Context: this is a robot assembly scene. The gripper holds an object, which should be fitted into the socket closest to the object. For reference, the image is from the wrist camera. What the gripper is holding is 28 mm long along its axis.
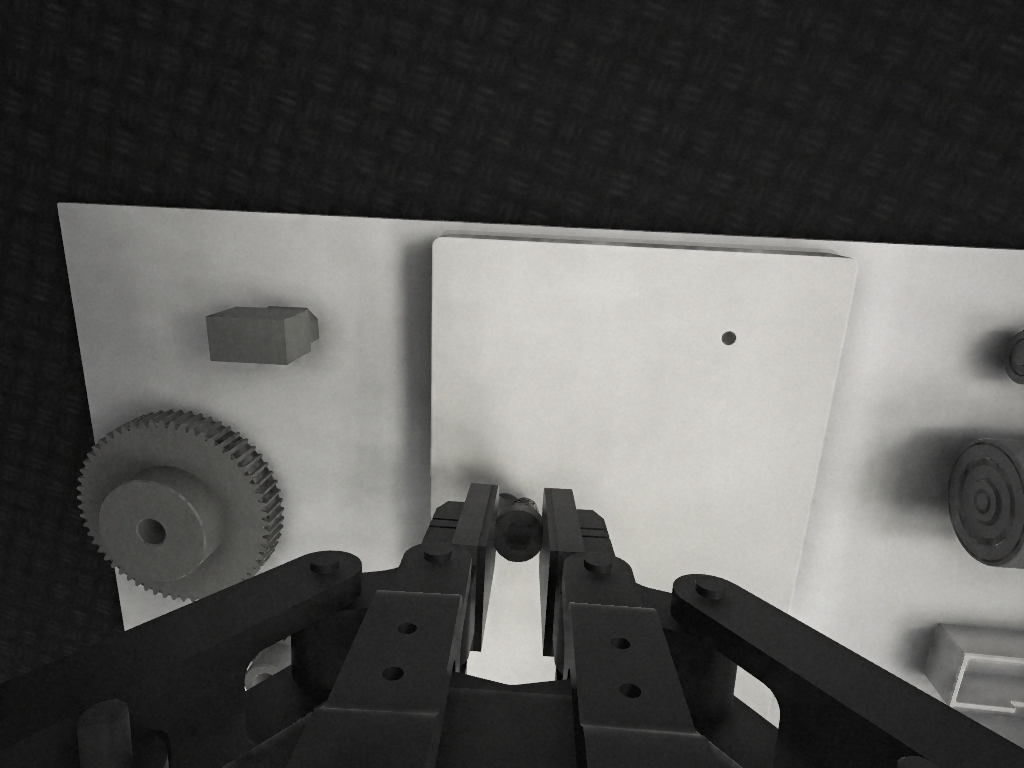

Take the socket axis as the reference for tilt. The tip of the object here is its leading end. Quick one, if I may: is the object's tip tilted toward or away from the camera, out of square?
Away
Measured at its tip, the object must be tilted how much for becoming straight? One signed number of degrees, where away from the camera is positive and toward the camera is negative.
-16.2°
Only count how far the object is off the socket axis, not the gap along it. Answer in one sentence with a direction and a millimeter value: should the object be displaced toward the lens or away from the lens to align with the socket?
It should be displaced 2.2 mm away from the lens.
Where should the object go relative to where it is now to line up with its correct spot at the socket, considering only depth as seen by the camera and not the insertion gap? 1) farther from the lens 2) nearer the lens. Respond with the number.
1
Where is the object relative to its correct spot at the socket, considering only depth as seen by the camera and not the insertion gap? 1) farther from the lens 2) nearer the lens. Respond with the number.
2
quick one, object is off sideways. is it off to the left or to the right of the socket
to the right
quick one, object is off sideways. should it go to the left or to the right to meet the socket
to the left
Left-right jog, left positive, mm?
5.5 mm
